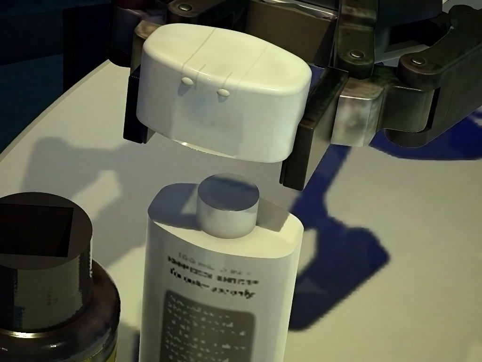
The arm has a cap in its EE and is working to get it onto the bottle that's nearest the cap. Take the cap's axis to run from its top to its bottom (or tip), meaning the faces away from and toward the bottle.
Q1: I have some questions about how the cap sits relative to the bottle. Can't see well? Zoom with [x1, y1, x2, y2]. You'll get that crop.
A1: [120, 30, 340, 250]
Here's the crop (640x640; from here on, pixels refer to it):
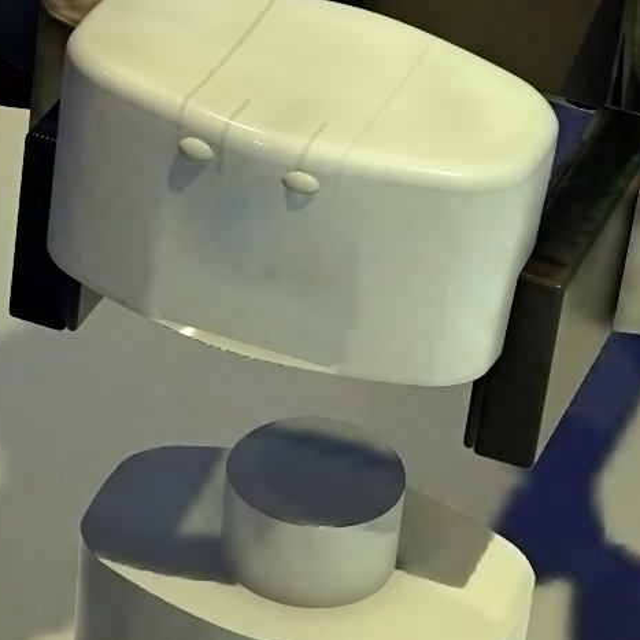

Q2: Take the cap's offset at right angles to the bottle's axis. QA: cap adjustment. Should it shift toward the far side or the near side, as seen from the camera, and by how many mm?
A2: Near side, 2.6 mm

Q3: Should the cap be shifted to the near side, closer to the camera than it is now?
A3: Yes

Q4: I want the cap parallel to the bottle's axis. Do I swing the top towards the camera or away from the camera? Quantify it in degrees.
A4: towards, 4°

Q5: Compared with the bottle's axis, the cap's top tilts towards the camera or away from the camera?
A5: away

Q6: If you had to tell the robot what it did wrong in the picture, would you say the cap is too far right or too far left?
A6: I'd say it's too far left.

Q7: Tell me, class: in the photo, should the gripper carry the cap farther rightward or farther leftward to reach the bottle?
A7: It should carry it farther rightward.
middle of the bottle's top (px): (316, 471)
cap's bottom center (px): (283, 279)
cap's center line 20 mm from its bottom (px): (309, 100)
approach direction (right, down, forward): [-0.09, 0.78, 0.62]
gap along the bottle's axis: 21.1 mm
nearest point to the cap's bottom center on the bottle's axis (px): (334, 300)
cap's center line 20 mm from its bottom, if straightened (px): (299, 107)
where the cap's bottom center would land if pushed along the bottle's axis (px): (267, 449)
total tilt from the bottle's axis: 5°
